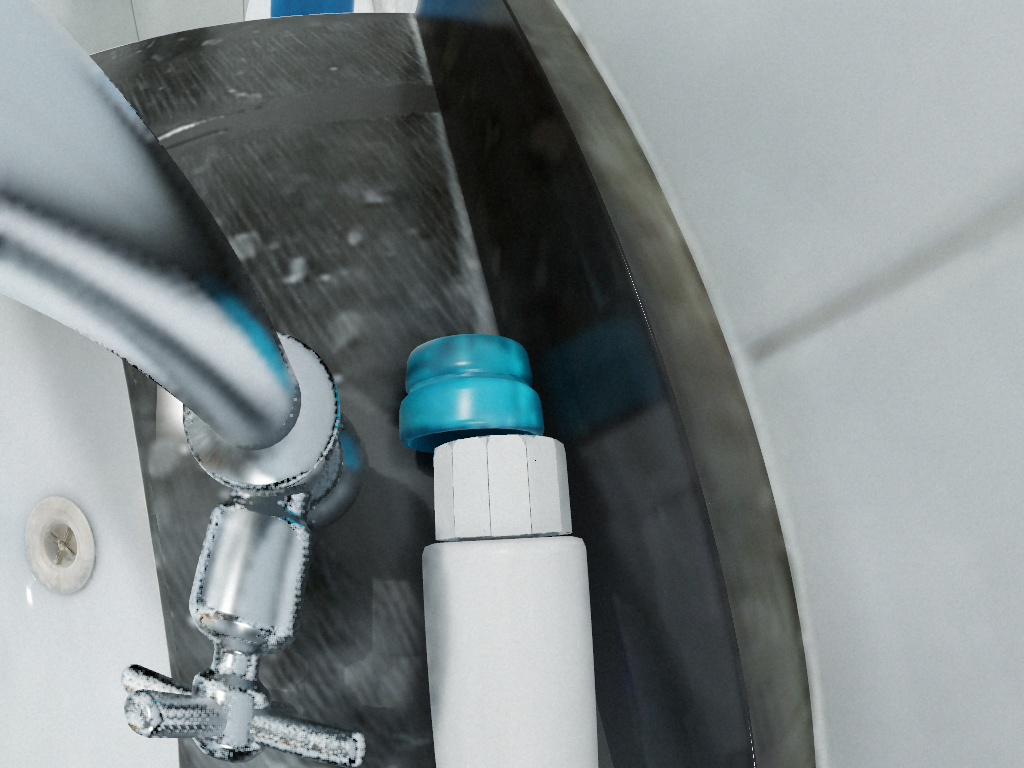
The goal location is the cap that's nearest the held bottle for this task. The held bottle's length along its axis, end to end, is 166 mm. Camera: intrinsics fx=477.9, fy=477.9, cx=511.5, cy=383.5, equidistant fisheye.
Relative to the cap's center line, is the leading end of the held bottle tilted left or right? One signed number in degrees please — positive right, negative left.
1.4
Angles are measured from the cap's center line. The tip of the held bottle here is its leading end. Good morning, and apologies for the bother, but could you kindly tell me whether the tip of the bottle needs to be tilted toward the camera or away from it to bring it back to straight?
Toward
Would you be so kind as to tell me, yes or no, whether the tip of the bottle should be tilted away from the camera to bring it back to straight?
No
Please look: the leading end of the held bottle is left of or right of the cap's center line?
Right
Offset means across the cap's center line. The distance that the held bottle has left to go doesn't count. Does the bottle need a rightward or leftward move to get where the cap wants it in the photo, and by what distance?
Leftward, 6.7 mm
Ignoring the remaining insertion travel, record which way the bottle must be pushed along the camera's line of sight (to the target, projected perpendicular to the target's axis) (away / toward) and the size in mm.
Away, 7.2 mm
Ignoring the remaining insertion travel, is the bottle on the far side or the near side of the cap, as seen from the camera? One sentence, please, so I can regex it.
It is on the near side.
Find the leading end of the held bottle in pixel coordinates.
[498, 450]
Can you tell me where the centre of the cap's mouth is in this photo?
[472, 442]
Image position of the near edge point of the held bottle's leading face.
[499, 434]
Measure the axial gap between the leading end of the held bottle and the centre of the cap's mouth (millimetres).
4.0 mm
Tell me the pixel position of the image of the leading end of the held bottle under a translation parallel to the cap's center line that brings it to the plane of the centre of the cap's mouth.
[497, 435]
